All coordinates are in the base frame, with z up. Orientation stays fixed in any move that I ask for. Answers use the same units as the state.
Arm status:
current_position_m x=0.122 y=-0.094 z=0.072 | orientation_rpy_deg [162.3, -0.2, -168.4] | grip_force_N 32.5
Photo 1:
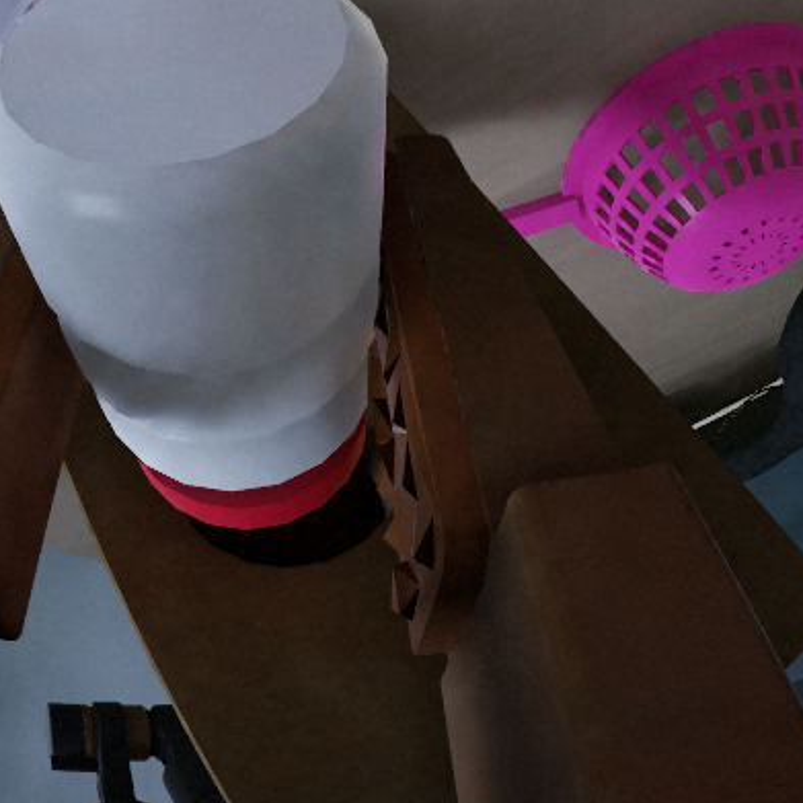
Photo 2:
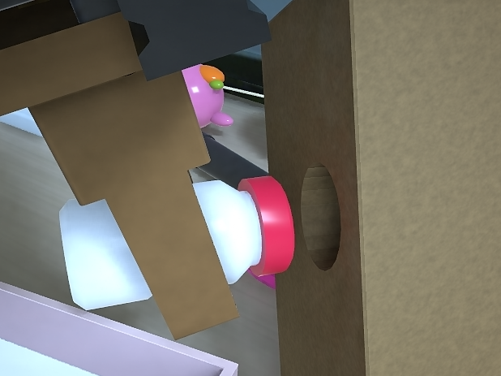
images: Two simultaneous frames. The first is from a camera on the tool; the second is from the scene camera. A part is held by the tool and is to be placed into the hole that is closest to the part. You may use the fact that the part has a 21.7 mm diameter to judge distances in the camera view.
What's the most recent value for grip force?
32.5 N
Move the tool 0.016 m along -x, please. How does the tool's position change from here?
x=-0.016 y=0.000 z=0.000
